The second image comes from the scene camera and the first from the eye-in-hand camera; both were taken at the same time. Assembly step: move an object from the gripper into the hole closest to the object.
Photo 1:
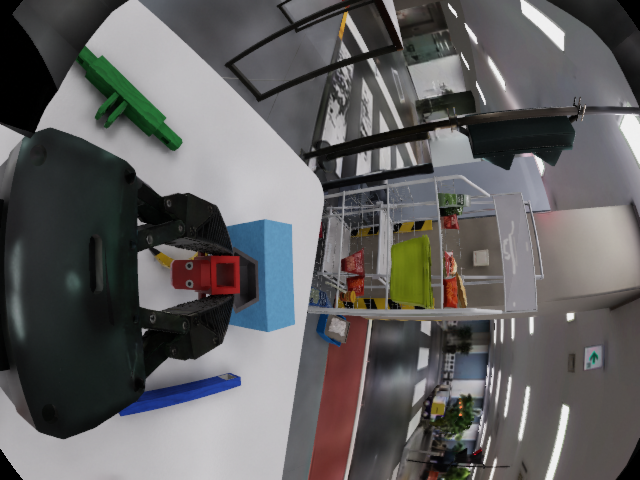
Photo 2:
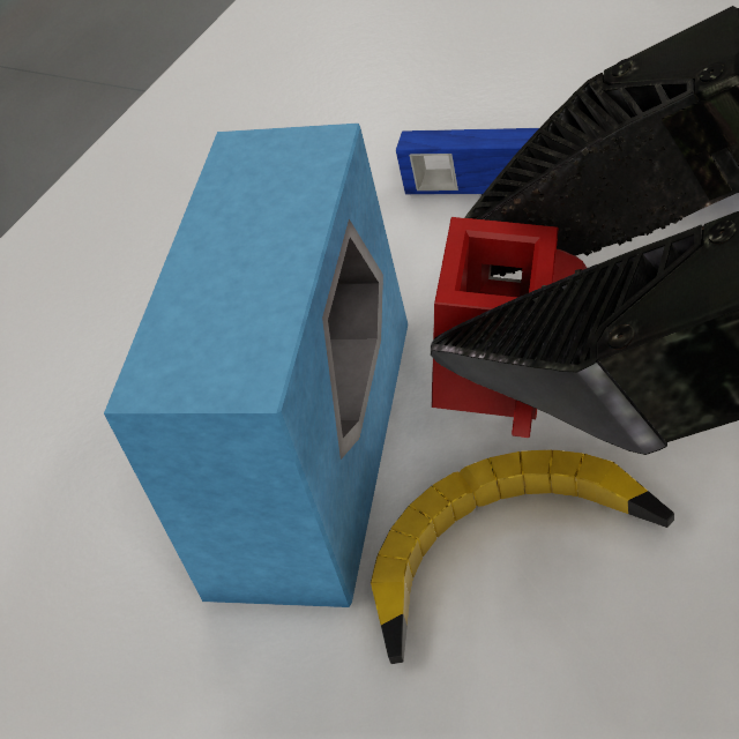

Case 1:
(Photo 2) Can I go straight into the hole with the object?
No. Tilt the object's back end 7 deg toward the top of the picture and 7 deg nearer to the camera, pivoting on its leading end. Move the object 3.5 mm toward the bottom of the picture and 11.8 mm further from the camera. Then push it straight in.

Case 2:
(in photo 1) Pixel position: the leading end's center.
(229, 274)

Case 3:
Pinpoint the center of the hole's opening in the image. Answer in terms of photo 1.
(242, 280)

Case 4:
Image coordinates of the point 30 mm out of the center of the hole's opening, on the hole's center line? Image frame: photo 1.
(215, 281)

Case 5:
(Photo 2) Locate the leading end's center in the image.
(440, 313)

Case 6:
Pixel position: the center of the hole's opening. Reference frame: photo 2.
(354, 329)

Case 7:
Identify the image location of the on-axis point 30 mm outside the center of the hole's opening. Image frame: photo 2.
(477, 327)

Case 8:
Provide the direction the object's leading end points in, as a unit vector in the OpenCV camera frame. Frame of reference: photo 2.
[-0.99, -0.11, 0.13]

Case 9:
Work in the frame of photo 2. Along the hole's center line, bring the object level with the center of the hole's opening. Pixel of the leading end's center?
(340, 315)

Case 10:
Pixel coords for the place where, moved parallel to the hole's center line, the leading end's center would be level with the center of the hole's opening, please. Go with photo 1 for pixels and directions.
(250, 274)

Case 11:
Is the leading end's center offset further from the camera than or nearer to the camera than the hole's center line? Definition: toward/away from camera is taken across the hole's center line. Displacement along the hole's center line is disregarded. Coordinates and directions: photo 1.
Nearer
